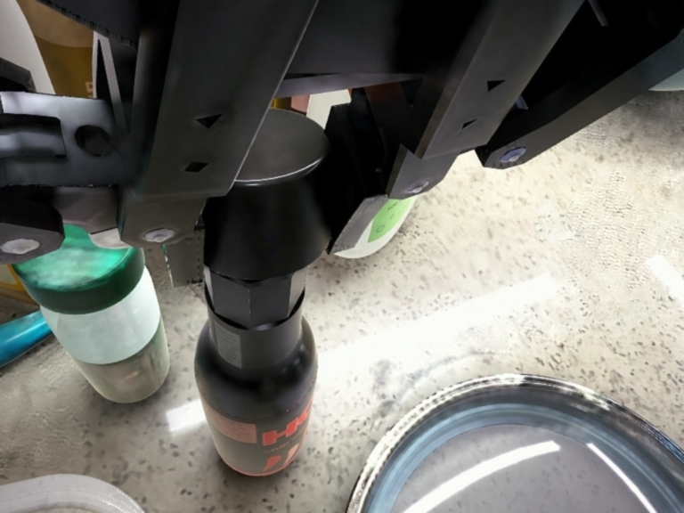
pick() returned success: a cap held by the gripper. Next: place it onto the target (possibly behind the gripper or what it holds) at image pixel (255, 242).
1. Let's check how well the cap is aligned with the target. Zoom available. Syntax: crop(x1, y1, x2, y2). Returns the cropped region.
crop(170, 130, 450, 410)
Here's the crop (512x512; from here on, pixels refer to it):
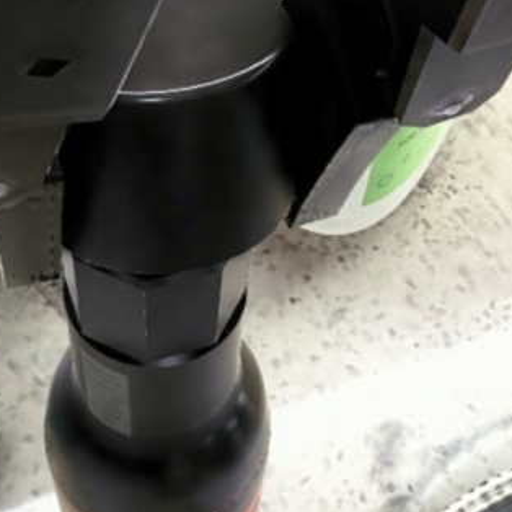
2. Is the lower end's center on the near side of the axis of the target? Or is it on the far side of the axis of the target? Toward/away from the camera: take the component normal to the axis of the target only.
Near side
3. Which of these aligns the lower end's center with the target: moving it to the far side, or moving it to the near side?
Far side
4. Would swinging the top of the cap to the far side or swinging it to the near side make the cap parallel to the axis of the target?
Near side
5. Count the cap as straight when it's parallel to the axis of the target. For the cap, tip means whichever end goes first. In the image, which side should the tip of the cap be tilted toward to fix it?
Left
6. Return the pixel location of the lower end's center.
[169, 187]
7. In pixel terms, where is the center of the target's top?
[155, 205]
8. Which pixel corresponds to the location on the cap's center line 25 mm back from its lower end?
[156, 21]
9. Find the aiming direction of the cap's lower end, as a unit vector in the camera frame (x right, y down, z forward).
[-0.04, 0.75, 0.66]
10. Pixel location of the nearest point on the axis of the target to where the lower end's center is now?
[155, 157]
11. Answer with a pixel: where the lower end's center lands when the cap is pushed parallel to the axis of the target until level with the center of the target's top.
[168, 234]
